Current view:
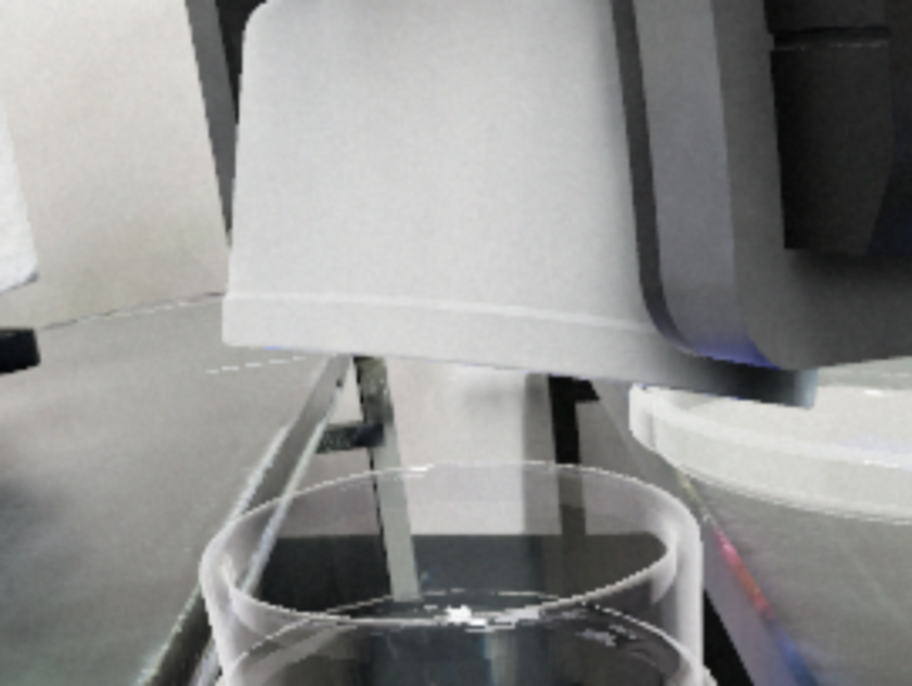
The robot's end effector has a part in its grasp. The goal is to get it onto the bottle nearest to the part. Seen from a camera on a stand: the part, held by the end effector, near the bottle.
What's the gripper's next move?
Swing the part's top 11.2° left and 8.8° toward the camera, pivoting on its leading end. Move the part 6 mm left and 8 mm toward the camera. Then push it straight on.
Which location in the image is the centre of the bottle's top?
(447, 523)
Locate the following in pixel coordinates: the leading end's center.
(519, 364)
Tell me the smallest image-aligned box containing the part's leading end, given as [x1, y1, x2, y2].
[224, 342, 813, 411]
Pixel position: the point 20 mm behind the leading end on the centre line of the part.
(536, 88)
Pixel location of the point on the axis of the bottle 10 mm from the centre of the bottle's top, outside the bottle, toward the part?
(427, 376)
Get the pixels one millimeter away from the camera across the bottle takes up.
4.6
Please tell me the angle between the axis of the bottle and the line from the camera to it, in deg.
72.4°
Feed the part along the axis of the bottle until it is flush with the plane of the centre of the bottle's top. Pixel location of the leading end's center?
(531, 482)
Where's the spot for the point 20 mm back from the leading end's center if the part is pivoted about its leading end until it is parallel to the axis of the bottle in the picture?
(479, 82)
